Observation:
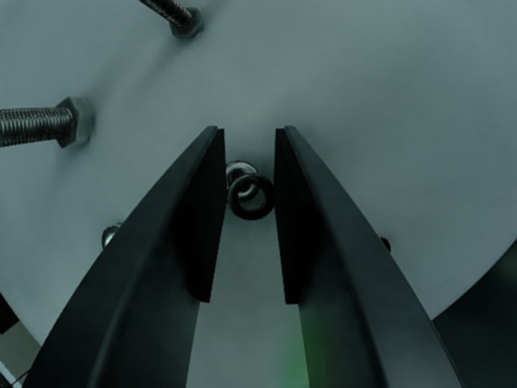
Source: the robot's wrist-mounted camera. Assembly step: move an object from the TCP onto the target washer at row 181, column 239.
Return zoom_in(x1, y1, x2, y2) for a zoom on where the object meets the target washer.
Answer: zoom_in(220, 120, 370, 270)
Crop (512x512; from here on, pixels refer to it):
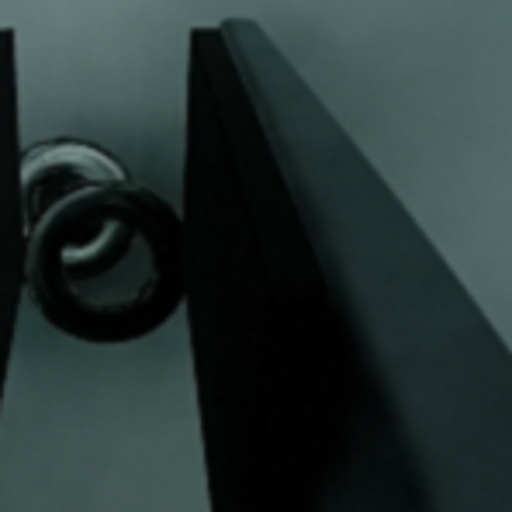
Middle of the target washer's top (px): (65, 211)
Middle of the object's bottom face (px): (107, 260)
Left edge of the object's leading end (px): (23, 260)
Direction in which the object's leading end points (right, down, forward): [-0.01, -0.25, 0.97]
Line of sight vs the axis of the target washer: 18.2°
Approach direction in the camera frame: [0.17, -0.25, 0.95]
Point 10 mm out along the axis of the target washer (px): (46, 227)
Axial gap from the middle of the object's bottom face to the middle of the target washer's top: 14.5 mm
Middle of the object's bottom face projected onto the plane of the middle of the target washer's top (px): (128, 232)
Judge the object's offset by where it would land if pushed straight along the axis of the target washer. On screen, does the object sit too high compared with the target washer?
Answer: No
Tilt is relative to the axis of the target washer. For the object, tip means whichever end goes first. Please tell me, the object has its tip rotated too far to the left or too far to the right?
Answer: Too far to the left.
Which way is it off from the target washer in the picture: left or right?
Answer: Right
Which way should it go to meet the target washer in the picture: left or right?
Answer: Left
